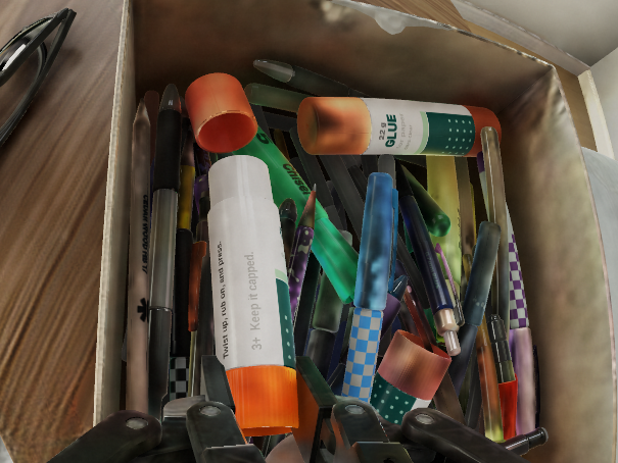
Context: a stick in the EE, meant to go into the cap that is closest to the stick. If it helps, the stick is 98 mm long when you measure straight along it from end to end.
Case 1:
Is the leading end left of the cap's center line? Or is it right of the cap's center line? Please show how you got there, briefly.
Leading end at (238, 173), cap at (227, 133)
Gap along the axis ≈ 21.6 mm
Pushed straight in, it lands at (225, 133)
Its miss has a component of 2.0 px left
Scale that way ≈ 2.42 px/mm
Offset = 2.0 / 2.42 = 0.8 mm
Answer: left

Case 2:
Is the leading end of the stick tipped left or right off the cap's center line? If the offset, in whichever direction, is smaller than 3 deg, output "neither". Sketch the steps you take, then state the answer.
Leading end at (238, 173)
50 mm back along its center line: (250, 291)
If it were straight, that would be at (272, 287)
The difference has a component of 22.2 px left
At about 2.88 px/mm, that's 22.2 / 2.88 = 7.7 mm
Its back end leans asin(7.7 / 50) = 9° that way, so its leading end points right
Answer: right
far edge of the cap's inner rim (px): (232, 150)
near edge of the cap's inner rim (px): (220, 114)
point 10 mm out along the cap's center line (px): (233, 150)
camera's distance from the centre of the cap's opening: 21.2 cm
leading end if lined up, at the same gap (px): (240, 172)
